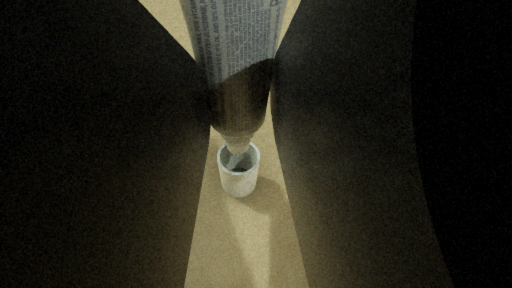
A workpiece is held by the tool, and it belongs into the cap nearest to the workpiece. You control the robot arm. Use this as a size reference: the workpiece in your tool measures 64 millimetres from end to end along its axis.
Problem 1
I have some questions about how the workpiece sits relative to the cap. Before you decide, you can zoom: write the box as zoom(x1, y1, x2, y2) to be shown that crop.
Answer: zoom(170, 40, 310, 180)
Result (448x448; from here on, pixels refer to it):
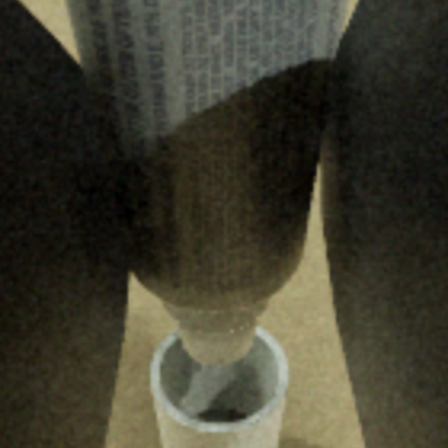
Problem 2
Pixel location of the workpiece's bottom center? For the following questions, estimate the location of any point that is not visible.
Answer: (217, 340)
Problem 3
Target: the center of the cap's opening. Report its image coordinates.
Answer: (219, 371)
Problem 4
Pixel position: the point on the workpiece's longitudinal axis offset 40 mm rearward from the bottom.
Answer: (211, 3)
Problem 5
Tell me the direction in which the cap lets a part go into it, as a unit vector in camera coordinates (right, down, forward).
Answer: [-0.05, 0.58, 0.81]
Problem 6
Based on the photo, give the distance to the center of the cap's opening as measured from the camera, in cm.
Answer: 10.4 cm
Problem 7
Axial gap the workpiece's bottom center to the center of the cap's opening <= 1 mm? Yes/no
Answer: no
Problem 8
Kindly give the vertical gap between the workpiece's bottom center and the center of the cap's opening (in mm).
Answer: 8.5 mm
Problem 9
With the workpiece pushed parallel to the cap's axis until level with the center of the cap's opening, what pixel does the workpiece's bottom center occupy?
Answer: (217, 386)
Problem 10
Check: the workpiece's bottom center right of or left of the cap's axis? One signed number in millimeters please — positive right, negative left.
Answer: -0.3
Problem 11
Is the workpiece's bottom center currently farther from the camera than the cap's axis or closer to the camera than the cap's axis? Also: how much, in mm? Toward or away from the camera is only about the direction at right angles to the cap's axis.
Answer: closer, 1.8 mm
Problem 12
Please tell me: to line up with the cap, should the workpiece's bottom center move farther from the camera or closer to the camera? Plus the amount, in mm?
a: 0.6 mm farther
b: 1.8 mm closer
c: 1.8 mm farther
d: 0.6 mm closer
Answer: c
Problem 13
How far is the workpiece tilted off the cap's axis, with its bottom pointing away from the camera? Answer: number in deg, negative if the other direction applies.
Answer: 1
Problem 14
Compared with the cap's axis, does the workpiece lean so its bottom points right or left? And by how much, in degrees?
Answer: right, 1 degree
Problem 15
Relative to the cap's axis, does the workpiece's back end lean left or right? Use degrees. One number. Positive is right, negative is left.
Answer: -1
